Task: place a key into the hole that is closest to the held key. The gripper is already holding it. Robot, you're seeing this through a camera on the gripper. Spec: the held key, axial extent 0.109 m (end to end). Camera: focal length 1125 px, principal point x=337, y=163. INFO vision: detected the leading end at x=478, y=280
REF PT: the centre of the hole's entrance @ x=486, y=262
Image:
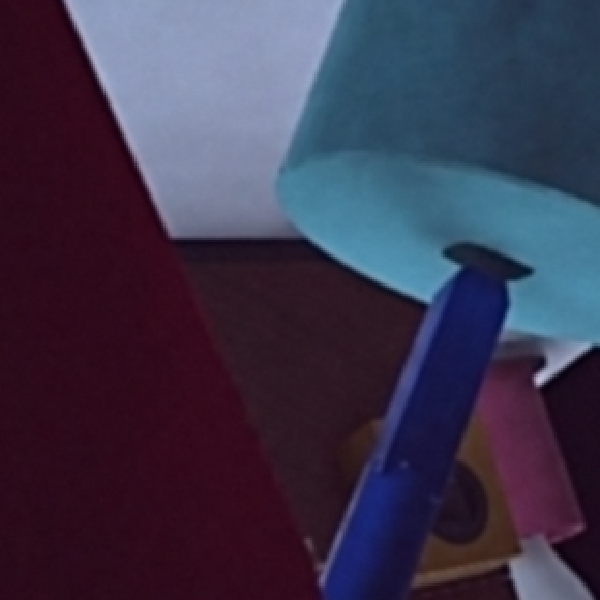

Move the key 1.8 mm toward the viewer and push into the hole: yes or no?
No. That move goes the wrong way. Tilt the key's back end 3.4° to the right and 11.3° away from the viewer, pivoting on its leading end. Shift the key 1.8 mm away from the viewer. Then push it straight in.
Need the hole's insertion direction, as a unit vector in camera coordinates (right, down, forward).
[0.32, -0.88, 0.34]
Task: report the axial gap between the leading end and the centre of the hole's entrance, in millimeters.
3.2
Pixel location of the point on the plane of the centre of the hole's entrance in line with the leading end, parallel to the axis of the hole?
x=485, y=257
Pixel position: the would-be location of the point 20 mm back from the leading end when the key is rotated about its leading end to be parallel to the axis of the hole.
x=434, y=428
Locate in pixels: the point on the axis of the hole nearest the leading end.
x=480, y=284
